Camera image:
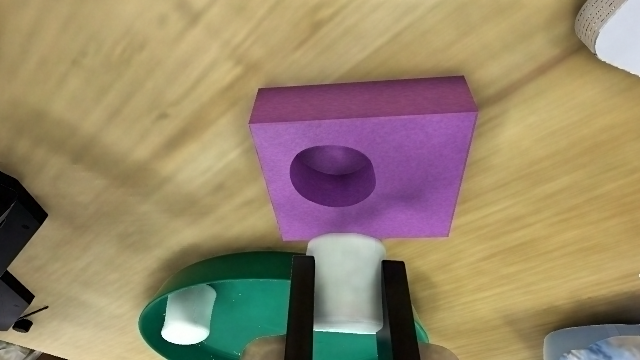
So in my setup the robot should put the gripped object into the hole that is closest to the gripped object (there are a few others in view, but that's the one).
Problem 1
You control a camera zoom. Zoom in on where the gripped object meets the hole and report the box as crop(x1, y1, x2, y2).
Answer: crop(240, 70, 500, 330)
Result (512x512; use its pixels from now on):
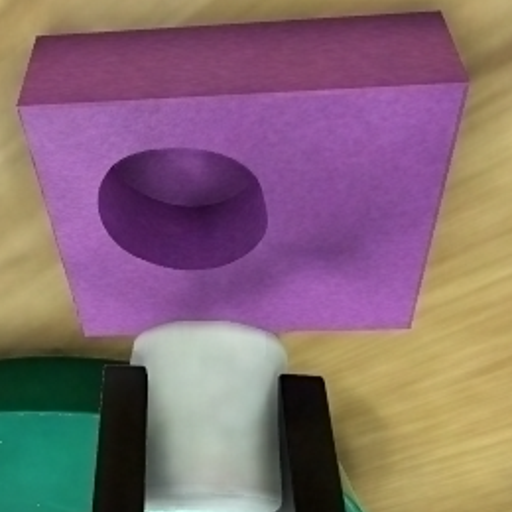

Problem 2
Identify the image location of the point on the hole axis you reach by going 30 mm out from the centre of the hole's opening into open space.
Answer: [176, 356]

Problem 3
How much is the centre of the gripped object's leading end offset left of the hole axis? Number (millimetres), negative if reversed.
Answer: -5.4

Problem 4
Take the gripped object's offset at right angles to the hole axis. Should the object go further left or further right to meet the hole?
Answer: left

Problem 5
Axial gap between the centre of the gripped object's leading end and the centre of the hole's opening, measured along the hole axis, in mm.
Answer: 15.5 mm

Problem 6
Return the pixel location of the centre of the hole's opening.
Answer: [181, 213]

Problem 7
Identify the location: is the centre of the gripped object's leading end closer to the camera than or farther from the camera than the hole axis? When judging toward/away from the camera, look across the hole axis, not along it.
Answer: farther

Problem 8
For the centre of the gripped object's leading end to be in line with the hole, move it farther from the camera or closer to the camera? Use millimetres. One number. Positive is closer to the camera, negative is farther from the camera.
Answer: +16.5

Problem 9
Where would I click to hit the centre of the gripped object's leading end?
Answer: [209, 340]

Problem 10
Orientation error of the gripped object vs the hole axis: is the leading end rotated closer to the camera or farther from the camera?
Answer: closer

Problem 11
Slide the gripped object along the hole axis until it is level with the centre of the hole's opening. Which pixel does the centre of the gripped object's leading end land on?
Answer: [209, 273]

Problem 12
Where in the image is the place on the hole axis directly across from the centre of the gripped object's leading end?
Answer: [179, 281]

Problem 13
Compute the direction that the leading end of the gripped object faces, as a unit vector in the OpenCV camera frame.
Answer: [0.05, -0.89, 0.46]

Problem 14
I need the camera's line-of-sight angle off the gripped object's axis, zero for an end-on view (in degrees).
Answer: 72

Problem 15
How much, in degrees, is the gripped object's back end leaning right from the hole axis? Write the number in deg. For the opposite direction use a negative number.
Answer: -1

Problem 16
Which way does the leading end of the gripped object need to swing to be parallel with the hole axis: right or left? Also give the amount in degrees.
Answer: 1 degree left
